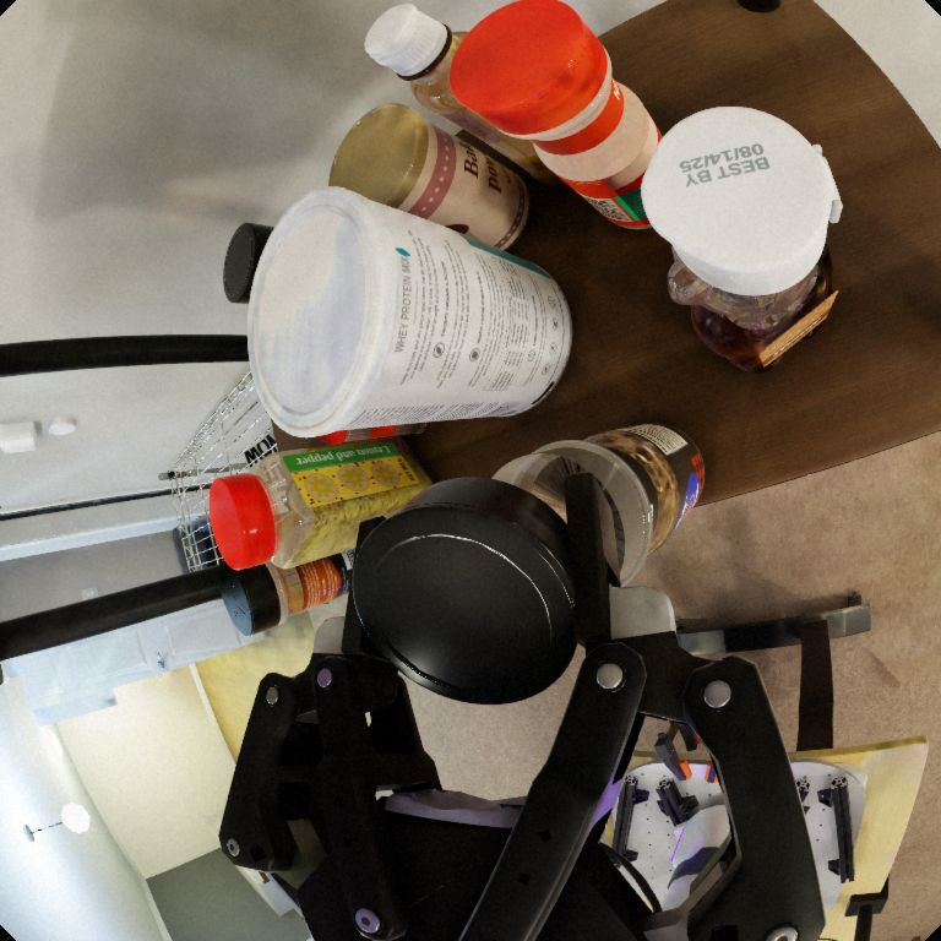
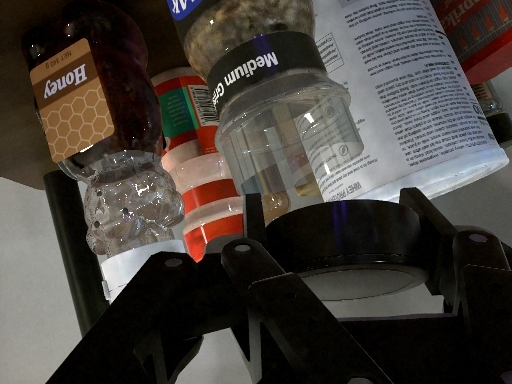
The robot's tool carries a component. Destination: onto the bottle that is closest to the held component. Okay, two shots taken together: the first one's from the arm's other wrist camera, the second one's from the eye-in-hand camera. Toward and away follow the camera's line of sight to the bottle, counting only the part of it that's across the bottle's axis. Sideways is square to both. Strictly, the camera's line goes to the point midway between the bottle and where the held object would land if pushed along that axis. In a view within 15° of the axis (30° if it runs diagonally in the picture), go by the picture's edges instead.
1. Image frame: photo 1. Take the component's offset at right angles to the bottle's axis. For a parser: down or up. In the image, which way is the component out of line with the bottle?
down

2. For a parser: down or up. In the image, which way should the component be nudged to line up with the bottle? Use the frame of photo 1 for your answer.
up

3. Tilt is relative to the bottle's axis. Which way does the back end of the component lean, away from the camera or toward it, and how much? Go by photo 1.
Toward the camera, 11 degrees.

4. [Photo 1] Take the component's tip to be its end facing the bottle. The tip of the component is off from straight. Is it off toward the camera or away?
away

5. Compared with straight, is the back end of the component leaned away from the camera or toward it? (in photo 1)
Toward the camera

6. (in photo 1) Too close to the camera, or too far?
Too far.

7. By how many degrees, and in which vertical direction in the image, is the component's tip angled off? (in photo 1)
17° up
